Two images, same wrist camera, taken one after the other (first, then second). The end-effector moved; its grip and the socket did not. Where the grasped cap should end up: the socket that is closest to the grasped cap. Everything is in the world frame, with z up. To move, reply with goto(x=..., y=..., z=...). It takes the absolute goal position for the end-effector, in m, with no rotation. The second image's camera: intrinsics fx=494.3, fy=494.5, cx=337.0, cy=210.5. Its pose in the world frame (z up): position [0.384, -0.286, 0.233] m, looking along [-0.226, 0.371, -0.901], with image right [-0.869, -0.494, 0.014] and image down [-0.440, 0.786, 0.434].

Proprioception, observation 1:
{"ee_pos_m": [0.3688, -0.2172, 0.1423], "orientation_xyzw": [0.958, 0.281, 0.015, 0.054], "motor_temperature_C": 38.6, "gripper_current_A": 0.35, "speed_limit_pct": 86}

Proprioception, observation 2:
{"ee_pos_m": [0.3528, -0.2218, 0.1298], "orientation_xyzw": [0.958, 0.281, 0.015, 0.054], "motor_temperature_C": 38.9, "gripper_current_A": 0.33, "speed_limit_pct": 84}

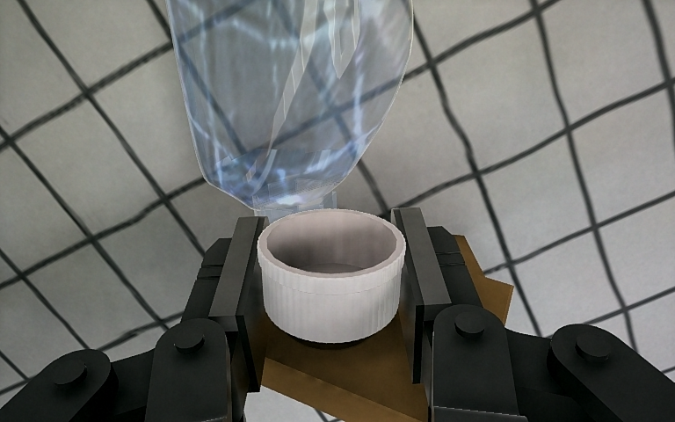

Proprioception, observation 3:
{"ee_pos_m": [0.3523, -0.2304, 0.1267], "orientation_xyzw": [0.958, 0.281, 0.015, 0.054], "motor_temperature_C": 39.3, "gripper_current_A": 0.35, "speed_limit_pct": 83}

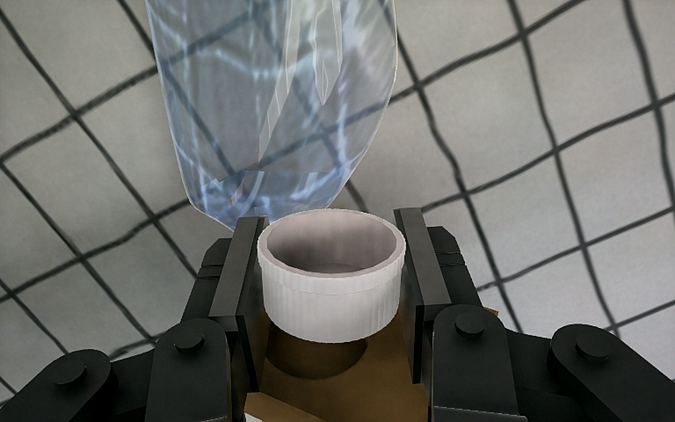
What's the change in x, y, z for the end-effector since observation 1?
[-0.0165, -0.0132, -0.0156]

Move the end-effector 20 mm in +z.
goto(x=0.3523, y=-0.2304, z=0.1467)
